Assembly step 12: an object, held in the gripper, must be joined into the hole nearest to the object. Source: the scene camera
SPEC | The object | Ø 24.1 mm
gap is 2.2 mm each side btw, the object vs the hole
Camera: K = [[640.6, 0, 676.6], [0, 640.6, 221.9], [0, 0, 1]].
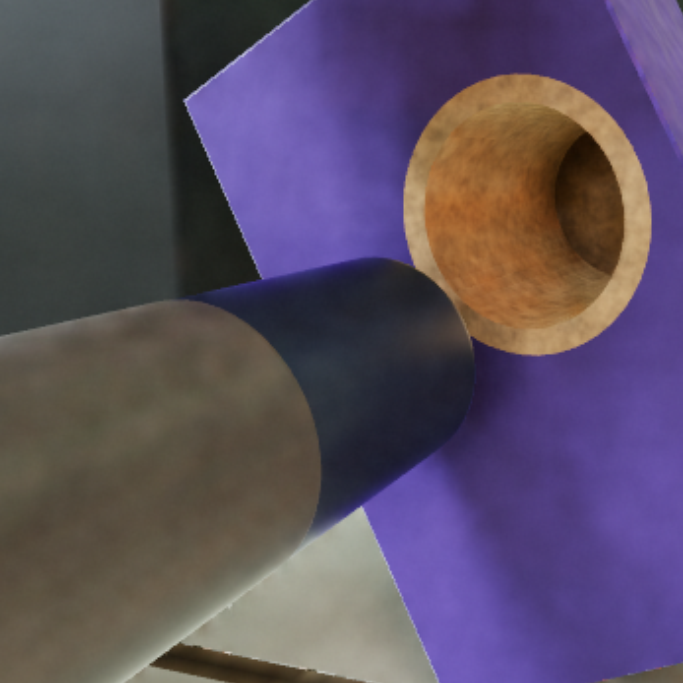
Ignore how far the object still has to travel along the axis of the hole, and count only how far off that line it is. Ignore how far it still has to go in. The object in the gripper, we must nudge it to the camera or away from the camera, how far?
To the camera, 15 mm.

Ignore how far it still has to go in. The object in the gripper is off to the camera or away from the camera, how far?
Away from the camera, 15 mm.

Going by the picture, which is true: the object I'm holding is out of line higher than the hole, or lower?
lower

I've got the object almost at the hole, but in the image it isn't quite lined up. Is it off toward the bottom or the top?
bottom

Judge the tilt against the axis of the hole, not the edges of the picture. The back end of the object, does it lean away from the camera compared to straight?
No

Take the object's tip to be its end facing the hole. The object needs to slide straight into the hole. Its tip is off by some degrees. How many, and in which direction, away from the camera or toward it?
3 degrees, away from the camera.
